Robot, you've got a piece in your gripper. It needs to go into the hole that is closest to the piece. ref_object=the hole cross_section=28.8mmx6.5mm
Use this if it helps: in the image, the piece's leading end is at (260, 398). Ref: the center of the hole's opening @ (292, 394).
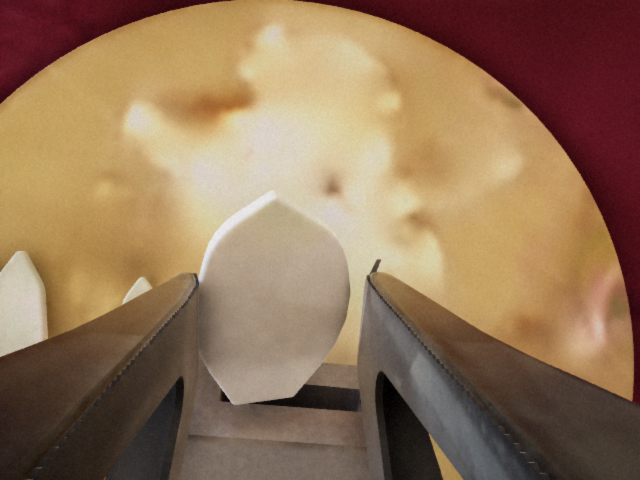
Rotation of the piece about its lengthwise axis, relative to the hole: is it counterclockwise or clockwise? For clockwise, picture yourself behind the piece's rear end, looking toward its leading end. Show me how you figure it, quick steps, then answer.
Across its leading end, its midline runs from (227, 399) to (292, 396)
Matched to the hole, that would run from (228, 395) to (292, 400)
So it's rolled about 10° counterclockwise
Answer: counterclockwise
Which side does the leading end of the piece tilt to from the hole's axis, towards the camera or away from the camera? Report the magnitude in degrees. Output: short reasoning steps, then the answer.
If it were straight, the piece would be seen about 46° from end-on
It's seen about 46° from end-on
Its rear end leans 46 - 46 = 0°
Answer: 0 degrees
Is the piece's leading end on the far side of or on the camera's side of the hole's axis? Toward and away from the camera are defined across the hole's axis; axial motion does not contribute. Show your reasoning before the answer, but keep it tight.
Leading end at (260, 398), hole at (292, 394)
Gap along the axis ≈ 3.9 mm
Pushed straight in, it lands at (258, 413)
Its miss has a component of 22.5 px towards the camera
Scale that way ≈ 3.8 px/mm
Offset = 22.5 / 3.8 = 5.9 mm
Answer: camera's side
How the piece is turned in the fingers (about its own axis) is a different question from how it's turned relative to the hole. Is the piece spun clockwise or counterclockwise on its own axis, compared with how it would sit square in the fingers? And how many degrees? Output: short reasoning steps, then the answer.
Across its leading end, its midline runs from (227, 399) to (292, 396)
Square in the fingers, that would run from (228, 395) to (292, 400)
So it's rolled about 10° counterclockwise
Answer: 10 degrees counterclockwise
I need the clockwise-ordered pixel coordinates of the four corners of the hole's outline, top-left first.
(221, 377), (362, 388), (365, 412), (217, 401)
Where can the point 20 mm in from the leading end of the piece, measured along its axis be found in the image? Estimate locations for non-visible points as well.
(270, 309)
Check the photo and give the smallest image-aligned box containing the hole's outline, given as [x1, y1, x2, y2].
[217, 377, 365, 412]
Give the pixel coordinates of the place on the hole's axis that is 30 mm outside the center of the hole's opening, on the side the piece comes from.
(311, 266)
